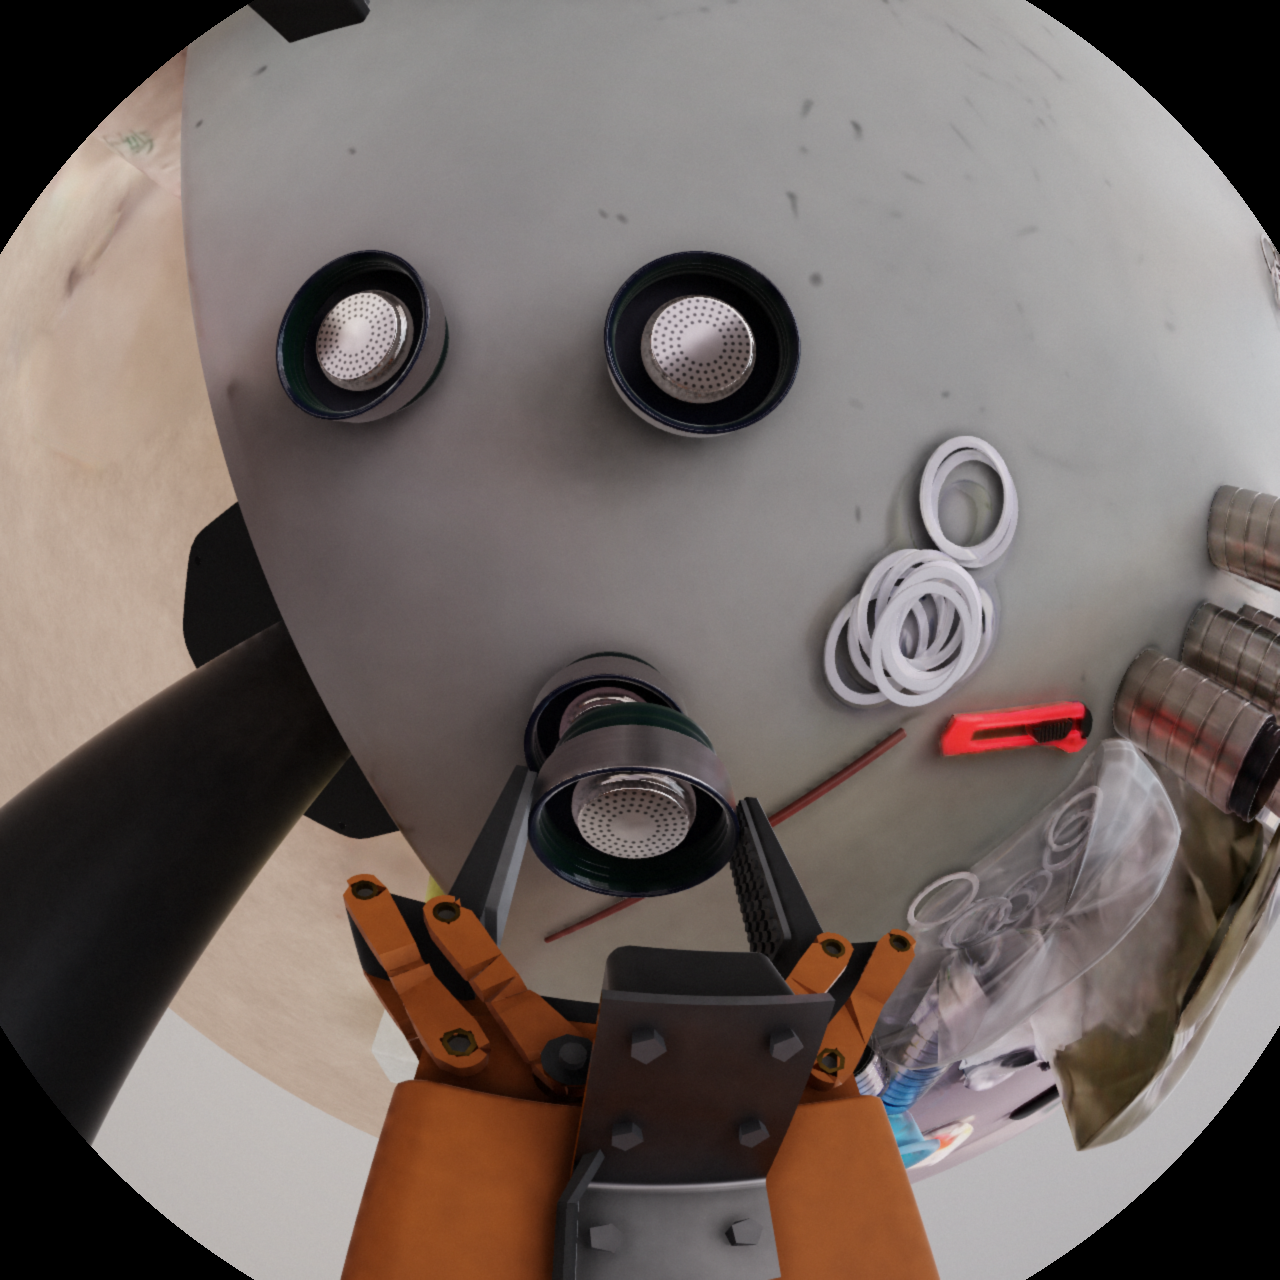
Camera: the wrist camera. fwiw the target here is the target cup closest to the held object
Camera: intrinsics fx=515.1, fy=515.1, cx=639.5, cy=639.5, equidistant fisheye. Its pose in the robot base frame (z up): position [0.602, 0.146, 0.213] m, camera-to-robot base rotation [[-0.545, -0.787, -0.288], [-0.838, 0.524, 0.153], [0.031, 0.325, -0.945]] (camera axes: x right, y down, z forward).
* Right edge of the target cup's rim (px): x=689, y=752

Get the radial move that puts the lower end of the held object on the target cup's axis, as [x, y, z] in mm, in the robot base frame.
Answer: [3.1, 10.3, 0.0]

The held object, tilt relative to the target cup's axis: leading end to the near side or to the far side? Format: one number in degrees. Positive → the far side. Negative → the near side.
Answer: -10.6
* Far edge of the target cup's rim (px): x=609, y=816

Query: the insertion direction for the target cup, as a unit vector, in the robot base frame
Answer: [0.00, 0.00, -1.00]

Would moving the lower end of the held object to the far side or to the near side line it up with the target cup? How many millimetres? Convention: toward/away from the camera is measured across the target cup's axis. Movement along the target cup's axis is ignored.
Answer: Far side, 3.2 mm
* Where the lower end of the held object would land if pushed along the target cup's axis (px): x=634, y=746
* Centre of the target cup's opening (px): x=608, y=752
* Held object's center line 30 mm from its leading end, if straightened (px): x=637, y=814

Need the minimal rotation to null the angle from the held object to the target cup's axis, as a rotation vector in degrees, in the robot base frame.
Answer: [8, 8, 0]

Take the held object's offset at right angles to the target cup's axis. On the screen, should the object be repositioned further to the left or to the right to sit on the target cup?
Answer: It should be repositioned further to the left.

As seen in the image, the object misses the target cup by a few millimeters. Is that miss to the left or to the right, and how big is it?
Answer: To the right, 10.3 mm
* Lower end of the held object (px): x=635, y=764
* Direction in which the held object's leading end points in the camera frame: [0.01, -0.49, 0.87]

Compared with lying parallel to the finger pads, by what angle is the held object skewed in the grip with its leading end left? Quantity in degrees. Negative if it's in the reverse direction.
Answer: 0.5
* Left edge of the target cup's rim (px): x=527, y=751
